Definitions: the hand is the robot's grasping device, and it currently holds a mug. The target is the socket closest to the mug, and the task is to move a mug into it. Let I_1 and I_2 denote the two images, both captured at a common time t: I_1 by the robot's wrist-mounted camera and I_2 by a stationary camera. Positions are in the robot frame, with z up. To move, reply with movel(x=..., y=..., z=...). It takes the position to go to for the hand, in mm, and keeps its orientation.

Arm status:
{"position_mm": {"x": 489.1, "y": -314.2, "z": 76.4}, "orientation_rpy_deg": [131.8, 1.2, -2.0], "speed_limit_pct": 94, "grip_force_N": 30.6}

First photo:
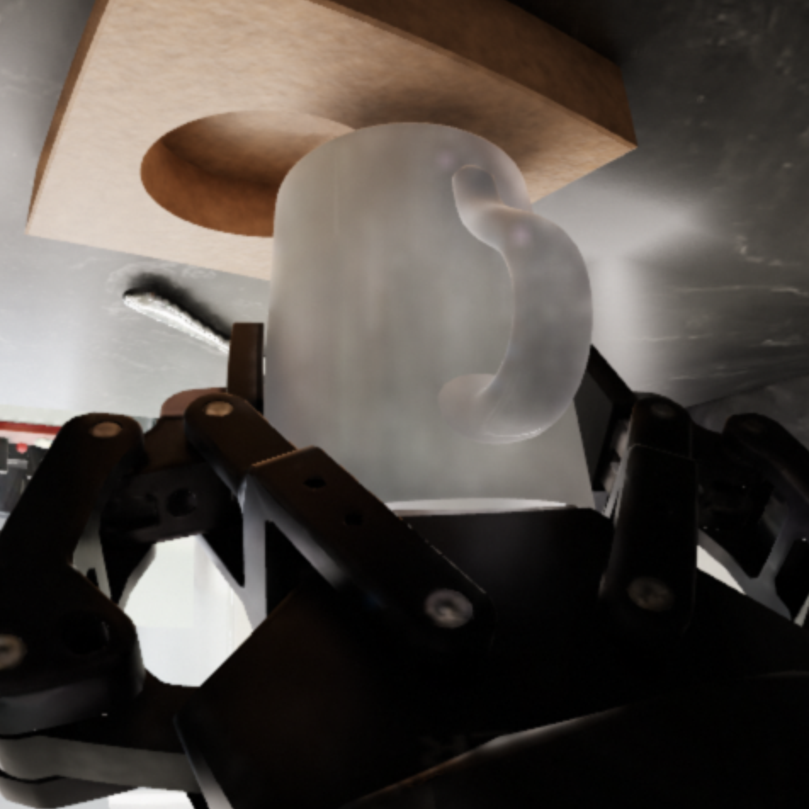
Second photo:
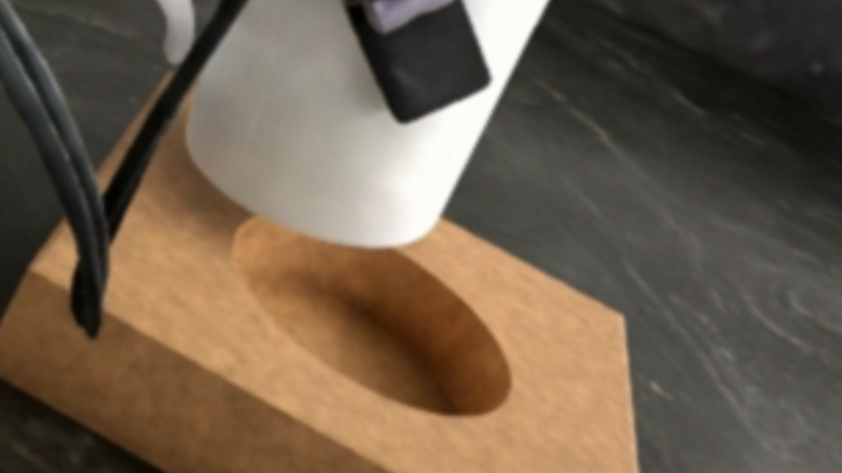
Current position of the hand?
{"x": 489.1, "y": -314.2, "z": 76.4}
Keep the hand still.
movel(x=489.1, y=-314.2, z=76.4)
